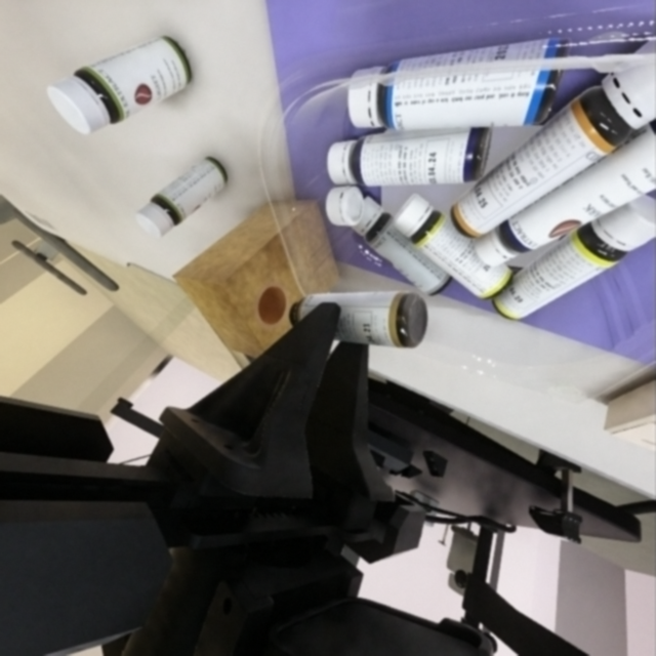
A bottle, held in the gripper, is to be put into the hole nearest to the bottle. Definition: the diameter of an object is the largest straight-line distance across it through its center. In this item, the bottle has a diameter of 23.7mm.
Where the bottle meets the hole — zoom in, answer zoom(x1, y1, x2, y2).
zoom(170, 210, 520, 560)
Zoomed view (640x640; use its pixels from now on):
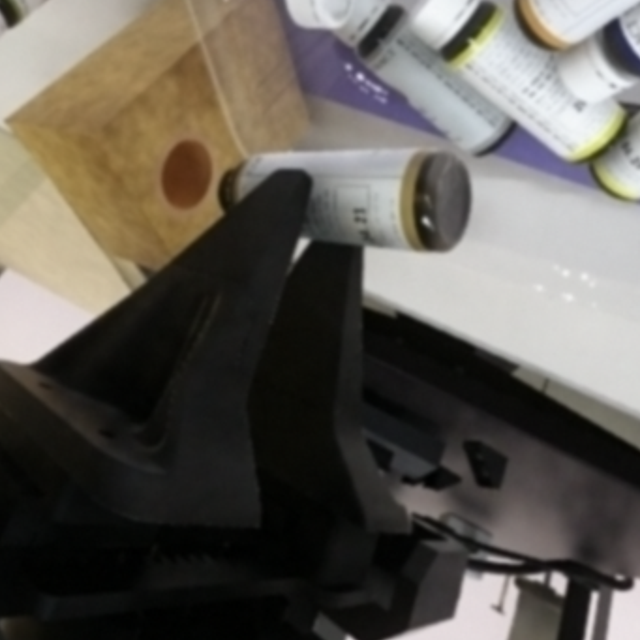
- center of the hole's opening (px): [188, 175]
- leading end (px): [237, 192]
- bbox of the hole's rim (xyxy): [161, 139, 212, 210]
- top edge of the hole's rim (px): [195, 140]
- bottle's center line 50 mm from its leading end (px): [376, 198]
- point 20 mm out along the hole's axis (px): [229, 183]
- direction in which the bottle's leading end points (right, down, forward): [-0.75, -0.06, 0.66]
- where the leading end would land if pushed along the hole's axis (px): [157, 175]
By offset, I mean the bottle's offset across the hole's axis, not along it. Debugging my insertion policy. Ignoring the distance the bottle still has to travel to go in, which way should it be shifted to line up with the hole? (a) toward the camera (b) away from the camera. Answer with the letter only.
b
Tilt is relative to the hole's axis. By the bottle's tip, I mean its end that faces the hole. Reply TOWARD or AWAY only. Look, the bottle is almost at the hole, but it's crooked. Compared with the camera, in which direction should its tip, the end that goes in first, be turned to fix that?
TOWARD
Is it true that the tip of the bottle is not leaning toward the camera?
Yes
